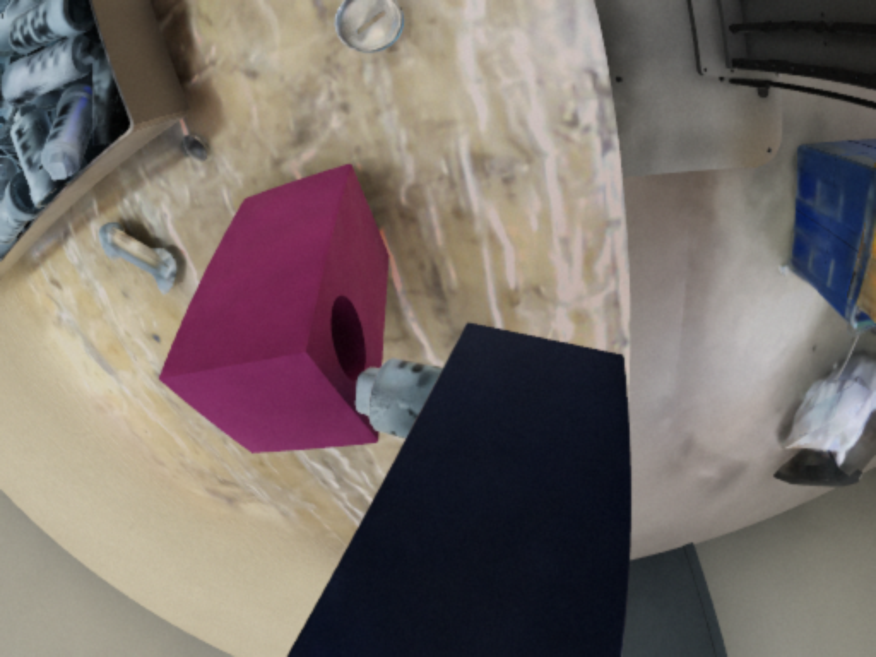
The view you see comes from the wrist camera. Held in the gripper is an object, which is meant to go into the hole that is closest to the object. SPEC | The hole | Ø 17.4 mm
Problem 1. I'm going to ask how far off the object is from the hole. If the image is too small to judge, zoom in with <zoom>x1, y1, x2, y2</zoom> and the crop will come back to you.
<zoom>220, 290, 510, 580</zoom>
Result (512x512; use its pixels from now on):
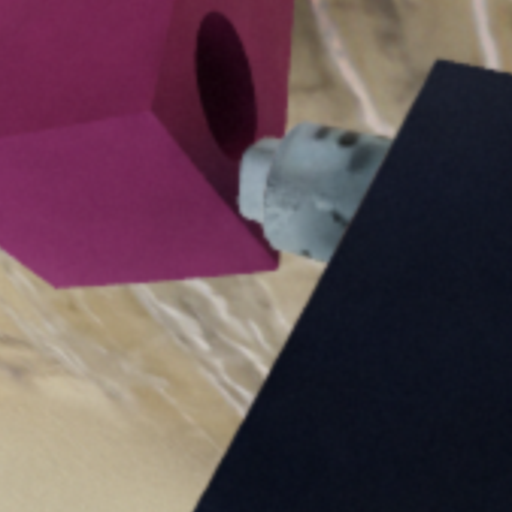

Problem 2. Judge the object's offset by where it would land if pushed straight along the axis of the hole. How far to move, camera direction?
4.7 mm away from the camera.

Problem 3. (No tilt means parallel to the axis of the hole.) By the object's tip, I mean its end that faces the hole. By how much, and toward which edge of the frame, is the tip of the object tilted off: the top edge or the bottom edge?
20° toward the top edge

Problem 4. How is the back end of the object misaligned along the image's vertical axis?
Tilted down

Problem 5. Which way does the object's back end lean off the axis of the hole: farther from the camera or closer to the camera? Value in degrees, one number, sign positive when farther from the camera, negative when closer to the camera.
-5

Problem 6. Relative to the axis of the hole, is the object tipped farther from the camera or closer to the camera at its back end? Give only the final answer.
closer
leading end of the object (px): [250, 175]
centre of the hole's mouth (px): [228, 86]
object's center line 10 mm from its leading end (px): [339, 196]
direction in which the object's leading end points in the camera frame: [-0.96, -0.18, 0.23]
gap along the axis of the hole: 2.6 mm
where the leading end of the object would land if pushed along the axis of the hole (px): [228, 178]
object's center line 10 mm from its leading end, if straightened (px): [341, 161]
